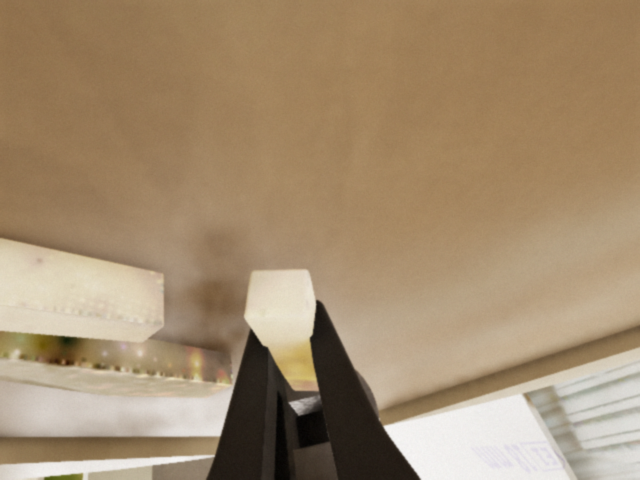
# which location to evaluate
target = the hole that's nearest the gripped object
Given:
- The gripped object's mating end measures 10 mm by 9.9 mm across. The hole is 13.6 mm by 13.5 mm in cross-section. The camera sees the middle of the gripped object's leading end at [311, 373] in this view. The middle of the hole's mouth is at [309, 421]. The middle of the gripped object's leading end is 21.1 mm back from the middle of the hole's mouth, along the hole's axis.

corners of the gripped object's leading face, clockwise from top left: [296, 355], [328, 355], [327, 392], [294, 392]
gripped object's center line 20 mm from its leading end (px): [300, 346]
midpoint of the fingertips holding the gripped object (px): [290, 320]
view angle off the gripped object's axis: 19°
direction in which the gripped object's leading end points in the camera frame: [0.11, 0.56, 0.82]
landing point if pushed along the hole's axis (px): [318, 390]
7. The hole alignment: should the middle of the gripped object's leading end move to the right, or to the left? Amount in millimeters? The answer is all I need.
3 mm left
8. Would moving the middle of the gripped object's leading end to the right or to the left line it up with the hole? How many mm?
3 mm left
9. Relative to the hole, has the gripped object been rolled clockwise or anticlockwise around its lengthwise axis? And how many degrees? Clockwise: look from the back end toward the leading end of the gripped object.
12° clockwise
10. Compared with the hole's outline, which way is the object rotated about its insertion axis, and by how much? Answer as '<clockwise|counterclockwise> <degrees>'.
clockwise 12
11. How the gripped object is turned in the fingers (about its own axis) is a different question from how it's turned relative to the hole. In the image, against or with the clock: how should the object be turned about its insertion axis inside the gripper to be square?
against the clock
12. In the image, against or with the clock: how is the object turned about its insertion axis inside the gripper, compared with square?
with the clock
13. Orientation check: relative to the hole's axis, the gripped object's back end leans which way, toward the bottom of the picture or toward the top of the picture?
up
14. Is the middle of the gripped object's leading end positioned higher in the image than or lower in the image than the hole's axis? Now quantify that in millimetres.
9 mm higher
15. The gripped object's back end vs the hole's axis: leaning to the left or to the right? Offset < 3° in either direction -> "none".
none
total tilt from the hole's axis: 3°
